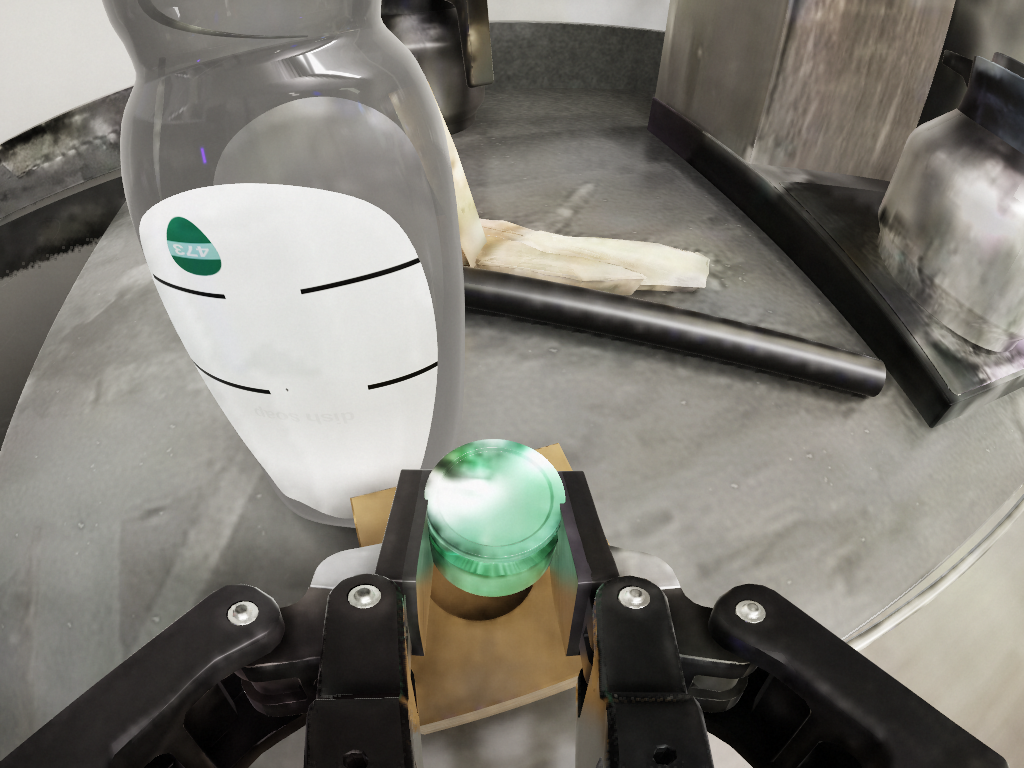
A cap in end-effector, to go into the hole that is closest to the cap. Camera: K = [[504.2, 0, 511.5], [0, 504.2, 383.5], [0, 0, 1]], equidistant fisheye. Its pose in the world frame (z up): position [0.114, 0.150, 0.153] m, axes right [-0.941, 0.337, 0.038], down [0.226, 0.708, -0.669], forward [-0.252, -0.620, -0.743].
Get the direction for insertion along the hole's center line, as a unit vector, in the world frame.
[0.00, 0.00, -1.00]
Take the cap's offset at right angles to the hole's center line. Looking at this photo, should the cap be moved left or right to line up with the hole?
It should be moved left.
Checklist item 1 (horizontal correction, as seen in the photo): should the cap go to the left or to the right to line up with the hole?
Left
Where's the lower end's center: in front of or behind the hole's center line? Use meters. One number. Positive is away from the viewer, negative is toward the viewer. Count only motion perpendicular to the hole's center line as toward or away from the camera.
-0.003
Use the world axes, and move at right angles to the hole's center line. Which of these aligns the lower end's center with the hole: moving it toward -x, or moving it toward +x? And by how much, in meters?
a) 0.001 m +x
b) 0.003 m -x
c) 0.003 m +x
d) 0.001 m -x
c
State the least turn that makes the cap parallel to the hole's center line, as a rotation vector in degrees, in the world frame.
[-2, 2, 0]
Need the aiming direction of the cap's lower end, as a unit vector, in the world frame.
[0.03, 0.04, -1.00]
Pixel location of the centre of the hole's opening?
(478, 565)
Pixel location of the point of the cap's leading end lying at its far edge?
(490, 484)
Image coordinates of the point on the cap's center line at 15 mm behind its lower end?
(493, 506)
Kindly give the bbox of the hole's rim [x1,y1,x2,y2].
[420, 514, 536, 620]
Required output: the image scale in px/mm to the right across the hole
3.5
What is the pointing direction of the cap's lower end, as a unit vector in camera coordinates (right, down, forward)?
[-0.05, 0.70, 0.71]
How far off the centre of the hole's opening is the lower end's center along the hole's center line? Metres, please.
0.025 m
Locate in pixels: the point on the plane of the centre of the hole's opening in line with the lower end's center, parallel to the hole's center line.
(491, 573)
